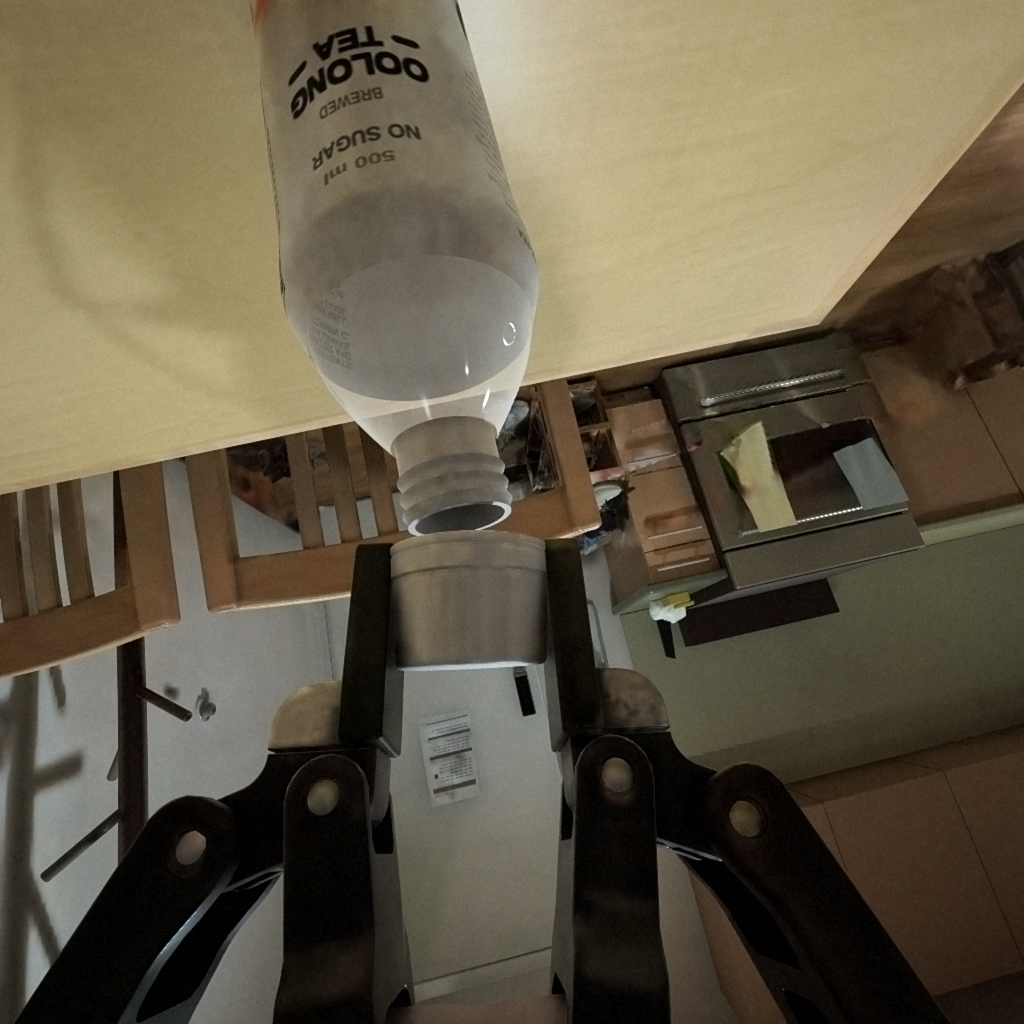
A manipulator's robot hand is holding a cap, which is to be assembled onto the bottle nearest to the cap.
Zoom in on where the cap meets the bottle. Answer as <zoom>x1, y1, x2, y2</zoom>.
<zoom>240, 400, 590, 750</zoom>
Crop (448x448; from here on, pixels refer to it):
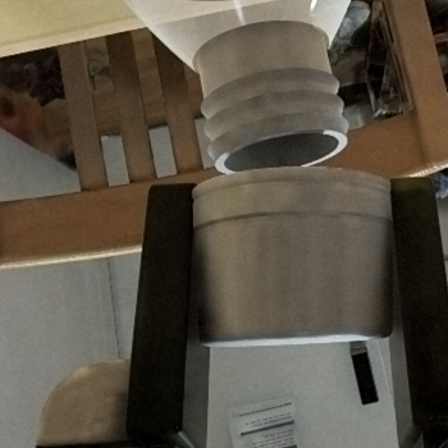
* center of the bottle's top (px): (282, 154)
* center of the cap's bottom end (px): (293, 193)
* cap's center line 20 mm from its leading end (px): (296, 319)
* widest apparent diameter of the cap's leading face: 204 px
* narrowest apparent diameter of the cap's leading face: 48 px
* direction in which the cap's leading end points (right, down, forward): [-0.05, -0.95, 0.30]
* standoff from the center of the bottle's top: 11.1 mm
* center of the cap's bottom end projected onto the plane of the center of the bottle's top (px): (280, 129)
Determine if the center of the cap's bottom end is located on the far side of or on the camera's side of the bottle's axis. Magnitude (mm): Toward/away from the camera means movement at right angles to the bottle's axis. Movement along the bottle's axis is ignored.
camera's side, 14.3 mm
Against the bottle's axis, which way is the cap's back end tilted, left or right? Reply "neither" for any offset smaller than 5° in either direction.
left
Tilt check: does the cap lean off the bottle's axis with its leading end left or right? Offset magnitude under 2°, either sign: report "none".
right
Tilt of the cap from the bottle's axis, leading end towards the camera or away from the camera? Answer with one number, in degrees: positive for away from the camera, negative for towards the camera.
0
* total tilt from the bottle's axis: 10°
